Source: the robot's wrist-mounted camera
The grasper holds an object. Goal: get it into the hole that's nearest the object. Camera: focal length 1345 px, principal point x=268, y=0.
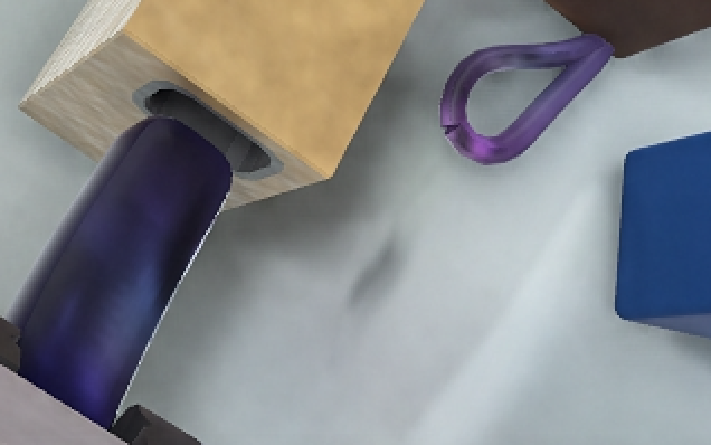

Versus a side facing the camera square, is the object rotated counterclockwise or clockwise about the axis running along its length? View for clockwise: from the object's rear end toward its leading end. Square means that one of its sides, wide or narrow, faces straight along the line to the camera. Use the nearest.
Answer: Clockwise

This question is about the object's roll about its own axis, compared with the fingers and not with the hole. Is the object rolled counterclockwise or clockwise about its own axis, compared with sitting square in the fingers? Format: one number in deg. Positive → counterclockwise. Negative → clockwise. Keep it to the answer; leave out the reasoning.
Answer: -2

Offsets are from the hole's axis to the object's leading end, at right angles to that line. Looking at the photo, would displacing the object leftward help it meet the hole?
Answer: No

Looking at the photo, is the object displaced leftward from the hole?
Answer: Yes

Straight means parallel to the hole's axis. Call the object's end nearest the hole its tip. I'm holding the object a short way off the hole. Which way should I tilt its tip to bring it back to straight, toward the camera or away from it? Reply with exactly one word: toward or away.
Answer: toward

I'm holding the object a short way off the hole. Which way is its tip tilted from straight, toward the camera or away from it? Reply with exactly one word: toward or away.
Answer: away

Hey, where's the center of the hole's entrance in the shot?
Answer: x=206, y=131

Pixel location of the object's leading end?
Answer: x=188, y=138

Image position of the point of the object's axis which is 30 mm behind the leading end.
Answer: x=80, y=324

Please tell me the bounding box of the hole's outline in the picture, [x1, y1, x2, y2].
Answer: [144, 88, 271, 173]

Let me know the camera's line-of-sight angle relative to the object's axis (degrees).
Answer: 67°

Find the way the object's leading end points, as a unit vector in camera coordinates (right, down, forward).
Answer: [0.43, -0.75, 0.50]

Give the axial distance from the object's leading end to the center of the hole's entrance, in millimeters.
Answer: 2.2 mm

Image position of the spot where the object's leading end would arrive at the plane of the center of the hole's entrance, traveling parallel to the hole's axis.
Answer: x=195, y=125

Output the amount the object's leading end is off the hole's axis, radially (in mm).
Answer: 1.8 mm
